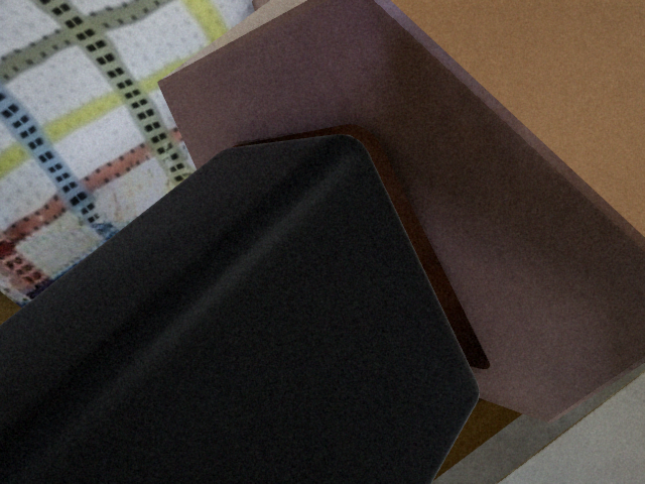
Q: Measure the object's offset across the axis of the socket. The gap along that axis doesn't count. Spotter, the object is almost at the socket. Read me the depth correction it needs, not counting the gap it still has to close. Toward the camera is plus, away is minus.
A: -4 mm
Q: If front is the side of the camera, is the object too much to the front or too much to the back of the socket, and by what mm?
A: Too much to the front, 4 mm.
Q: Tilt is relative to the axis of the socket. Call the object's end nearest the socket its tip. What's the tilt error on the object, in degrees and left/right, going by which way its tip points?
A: 4° right
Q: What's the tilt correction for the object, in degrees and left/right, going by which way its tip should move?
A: 4° left
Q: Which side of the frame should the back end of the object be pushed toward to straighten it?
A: Right
